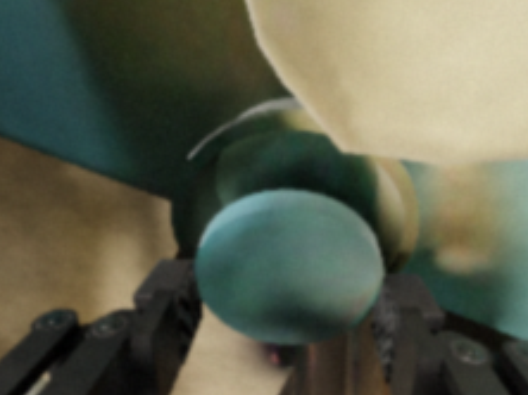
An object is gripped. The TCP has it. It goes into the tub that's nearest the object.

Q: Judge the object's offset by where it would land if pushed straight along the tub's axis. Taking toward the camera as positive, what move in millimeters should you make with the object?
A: -5 mm
